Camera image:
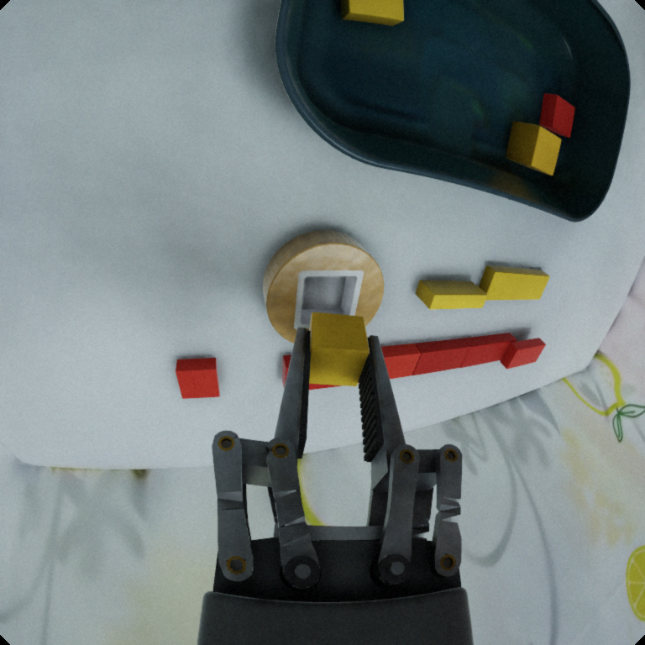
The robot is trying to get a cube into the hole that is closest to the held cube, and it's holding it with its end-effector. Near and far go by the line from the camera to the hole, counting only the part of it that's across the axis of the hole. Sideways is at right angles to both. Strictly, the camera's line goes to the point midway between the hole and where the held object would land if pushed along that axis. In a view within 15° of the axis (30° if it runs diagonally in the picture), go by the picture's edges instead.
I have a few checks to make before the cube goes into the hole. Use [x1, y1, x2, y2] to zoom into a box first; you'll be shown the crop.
[230, 250, 410, 430]
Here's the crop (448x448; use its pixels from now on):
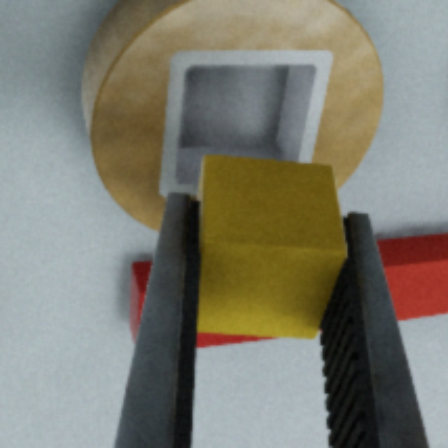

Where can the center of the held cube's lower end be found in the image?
(259, 205)

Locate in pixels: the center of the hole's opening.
(244, 125)

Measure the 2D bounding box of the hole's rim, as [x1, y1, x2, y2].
[174, 64, 317, 185]

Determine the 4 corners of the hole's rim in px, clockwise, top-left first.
(185, 65), (317, 64), (295, 177), (174, 185)

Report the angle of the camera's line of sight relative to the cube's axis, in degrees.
44.8°

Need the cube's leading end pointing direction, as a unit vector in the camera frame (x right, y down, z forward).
[-0.01, -0.68, 0.73]

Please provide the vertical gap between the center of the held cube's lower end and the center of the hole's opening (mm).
17.0 mm

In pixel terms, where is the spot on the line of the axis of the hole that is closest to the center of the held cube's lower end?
(265, 165)

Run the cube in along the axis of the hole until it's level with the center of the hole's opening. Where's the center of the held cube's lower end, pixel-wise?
(239, 163)

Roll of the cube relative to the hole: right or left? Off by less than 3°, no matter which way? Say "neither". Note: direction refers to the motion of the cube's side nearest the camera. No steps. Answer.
neither

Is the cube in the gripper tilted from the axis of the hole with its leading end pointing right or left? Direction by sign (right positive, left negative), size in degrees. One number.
+15.7

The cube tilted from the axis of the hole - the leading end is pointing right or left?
right

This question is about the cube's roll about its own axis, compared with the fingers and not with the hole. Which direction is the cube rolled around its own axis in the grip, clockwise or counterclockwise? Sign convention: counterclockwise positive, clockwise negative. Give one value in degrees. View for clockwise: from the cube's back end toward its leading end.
+1.0

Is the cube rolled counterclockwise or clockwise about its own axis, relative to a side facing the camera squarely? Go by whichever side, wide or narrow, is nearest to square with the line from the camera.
clockwise

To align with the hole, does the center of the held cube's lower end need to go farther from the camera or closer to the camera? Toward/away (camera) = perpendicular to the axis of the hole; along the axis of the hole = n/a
closer

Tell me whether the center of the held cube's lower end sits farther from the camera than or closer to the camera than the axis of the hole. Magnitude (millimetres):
farther, 9.5 mm
